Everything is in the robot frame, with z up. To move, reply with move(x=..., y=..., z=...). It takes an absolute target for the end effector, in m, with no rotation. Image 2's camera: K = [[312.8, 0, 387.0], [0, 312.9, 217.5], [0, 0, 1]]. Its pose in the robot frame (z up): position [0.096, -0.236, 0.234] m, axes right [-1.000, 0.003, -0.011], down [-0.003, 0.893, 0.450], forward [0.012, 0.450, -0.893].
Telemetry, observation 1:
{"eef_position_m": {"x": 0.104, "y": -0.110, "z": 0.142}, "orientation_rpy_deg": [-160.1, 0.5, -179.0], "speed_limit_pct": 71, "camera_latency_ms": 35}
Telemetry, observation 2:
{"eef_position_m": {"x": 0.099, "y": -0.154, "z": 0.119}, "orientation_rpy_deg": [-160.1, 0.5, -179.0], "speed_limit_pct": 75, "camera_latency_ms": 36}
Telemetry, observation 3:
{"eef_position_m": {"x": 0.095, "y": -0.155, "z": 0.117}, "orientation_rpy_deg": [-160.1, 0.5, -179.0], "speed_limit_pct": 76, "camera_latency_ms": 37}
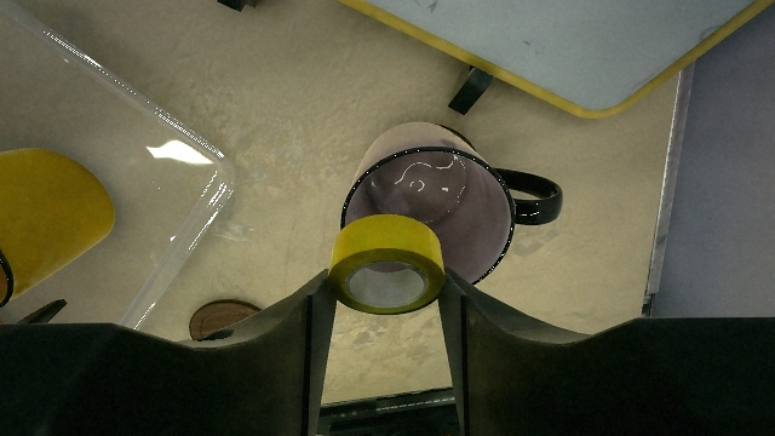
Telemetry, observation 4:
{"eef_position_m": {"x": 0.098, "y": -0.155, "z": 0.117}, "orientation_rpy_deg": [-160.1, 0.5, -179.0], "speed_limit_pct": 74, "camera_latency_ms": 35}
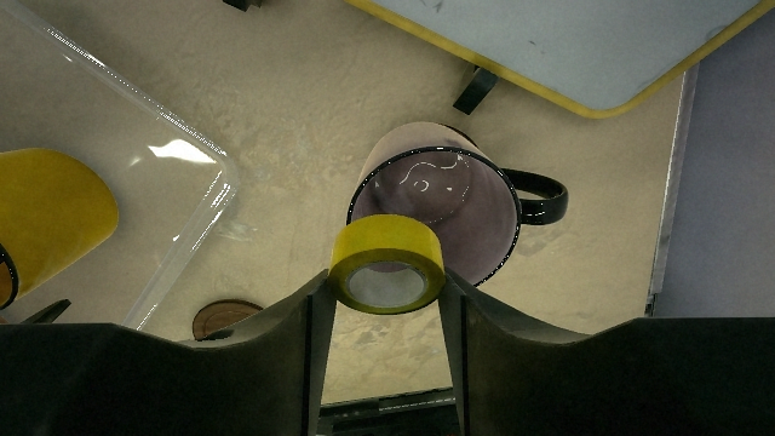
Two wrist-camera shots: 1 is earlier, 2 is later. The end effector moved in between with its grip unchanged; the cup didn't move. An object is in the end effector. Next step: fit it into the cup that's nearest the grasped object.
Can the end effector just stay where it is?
move(x=0.098, y=-0.155, z=0.117)
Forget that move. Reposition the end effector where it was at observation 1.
move(x=0.104, y=-0.110, z=0.142)
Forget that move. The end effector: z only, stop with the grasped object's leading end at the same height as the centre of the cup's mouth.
move(x=0.098, y=-0.155, z=0.091)
